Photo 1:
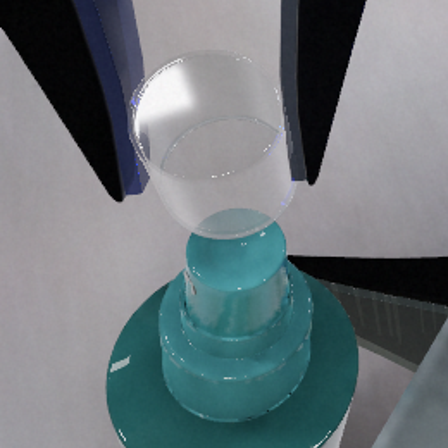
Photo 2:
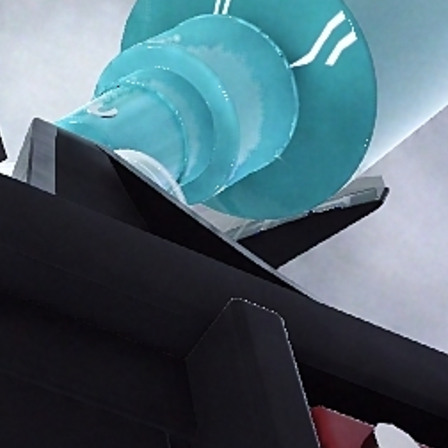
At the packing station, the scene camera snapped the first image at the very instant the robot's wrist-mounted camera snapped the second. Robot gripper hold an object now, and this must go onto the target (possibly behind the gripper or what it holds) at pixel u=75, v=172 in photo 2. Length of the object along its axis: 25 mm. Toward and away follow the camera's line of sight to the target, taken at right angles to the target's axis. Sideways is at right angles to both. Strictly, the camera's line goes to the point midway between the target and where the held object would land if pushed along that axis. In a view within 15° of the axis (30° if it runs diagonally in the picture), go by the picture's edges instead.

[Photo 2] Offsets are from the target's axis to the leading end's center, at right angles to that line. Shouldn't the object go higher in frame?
Yes
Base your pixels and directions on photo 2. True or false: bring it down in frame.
False
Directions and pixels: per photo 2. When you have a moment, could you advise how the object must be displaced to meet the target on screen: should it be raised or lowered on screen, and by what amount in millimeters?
Raised, 10 mm
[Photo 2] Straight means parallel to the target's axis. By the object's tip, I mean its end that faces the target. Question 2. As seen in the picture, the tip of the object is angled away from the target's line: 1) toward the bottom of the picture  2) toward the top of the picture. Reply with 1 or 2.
1
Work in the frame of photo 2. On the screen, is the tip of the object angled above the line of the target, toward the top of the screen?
No
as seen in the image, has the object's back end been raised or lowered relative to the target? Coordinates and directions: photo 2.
it's been raised.
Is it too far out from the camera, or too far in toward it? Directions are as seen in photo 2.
Too far in toward the camera, 5 mm.
